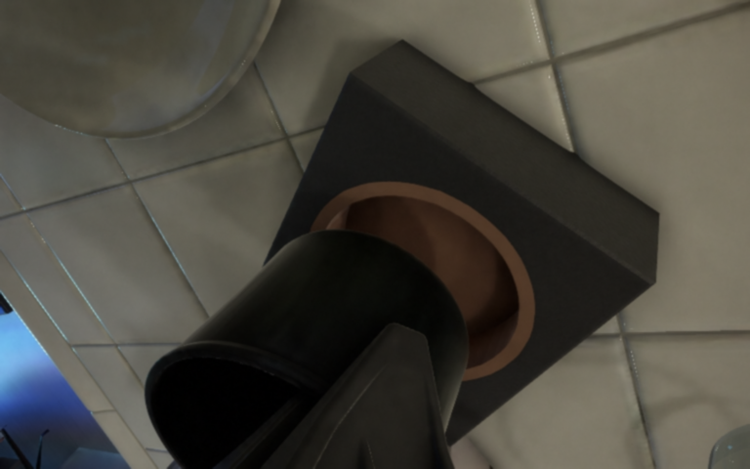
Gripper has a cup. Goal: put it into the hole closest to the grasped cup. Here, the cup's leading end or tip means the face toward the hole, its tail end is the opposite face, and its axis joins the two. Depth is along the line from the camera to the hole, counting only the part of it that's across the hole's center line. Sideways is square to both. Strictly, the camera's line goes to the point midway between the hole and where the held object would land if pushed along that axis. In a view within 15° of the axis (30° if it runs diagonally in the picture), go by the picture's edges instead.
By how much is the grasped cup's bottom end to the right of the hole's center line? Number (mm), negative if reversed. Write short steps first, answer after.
Leading end at [367, 315], hole at [411, 290]
Gap along the axis ≈ 15.9 mm
Pushed straight in, it lands at [387, 287]
Its miss has a component of 22.2 px to the left
Scale that way ≈ 2.86 px/mm
Offset = 22.2 / 2.86 = 7.8 mm
Answer: -7.8

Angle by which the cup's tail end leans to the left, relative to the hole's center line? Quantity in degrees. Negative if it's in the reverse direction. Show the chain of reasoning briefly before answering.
Leading end at [367, 315]
30 mm back along its center line: [326, 379]
If it were straight, that would be at [324, 378]
The difference has a component of 2.3 px to the right
At about 3.44 px/mm, that's 2.3 / 3.44 = 0.7 mm
Its tail end leans asin(0.7 / 30) = 1° that way, so its leading end points to the left
Answer: -1

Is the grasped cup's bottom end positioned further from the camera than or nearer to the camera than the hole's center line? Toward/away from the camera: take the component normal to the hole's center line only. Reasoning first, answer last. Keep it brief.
Leading end at [367, 315], hole at [411, 290]
Gap along the axis ≈ 15.9 mm
Pushed straight in, it lands at [387, 287]
Its miss has a component of 10.9 px further from the camera
Scale that way ≈ 2.06 px/mm
Offset = 10.9 / 2.06 = 5.3 mm
Answer: Further
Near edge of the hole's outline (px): [461, 217]
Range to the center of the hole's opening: 19.3 cm
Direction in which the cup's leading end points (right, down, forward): [0.39, -0.51, 0.76]
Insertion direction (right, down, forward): [0.41, -0.50, 0.76]
